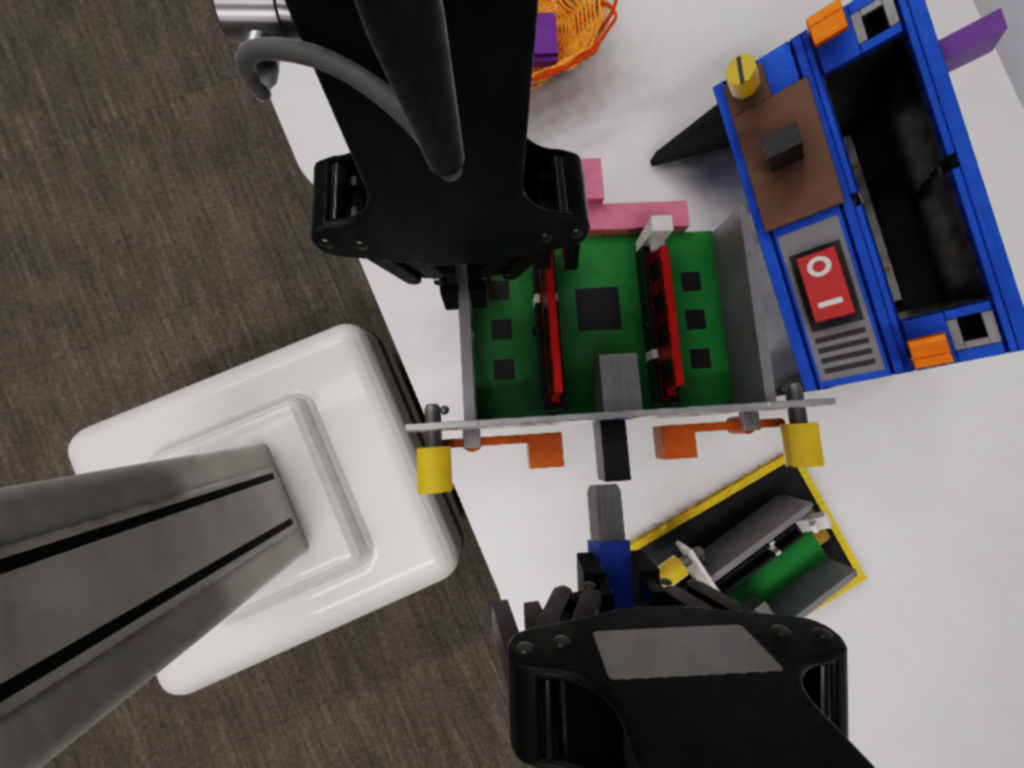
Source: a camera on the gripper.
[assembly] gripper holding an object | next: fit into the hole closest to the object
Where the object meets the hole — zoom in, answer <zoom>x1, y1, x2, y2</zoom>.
<zoom>500, 370, 700, 570</zoom>
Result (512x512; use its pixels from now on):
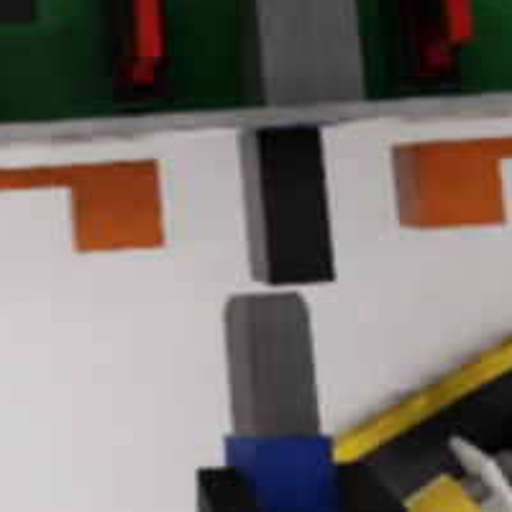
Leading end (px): (263, 293)
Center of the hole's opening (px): (306, 124)
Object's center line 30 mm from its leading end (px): (280, 479)
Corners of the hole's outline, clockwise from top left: (261, 128), (276, 125), (353, 121), (334, 124)
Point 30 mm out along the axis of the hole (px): (322, 302)
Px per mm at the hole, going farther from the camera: 0.2
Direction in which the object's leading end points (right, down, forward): [-0.04, -0.97, 0.24]
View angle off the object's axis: 90 deg
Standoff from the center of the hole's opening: 28.2 mm
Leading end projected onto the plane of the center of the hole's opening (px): (250, 128)
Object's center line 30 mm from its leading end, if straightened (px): (279, 475)
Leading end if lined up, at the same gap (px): (321, 291)
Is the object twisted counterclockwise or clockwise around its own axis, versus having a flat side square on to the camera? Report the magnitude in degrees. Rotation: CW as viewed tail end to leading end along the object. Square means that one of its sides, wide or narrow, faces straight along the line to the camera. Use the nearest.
Clockwise, 25 deg
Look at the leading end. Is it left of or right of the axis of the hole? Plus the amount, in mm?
Left, 9.6 mm
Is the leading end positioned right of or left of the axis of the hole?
Left
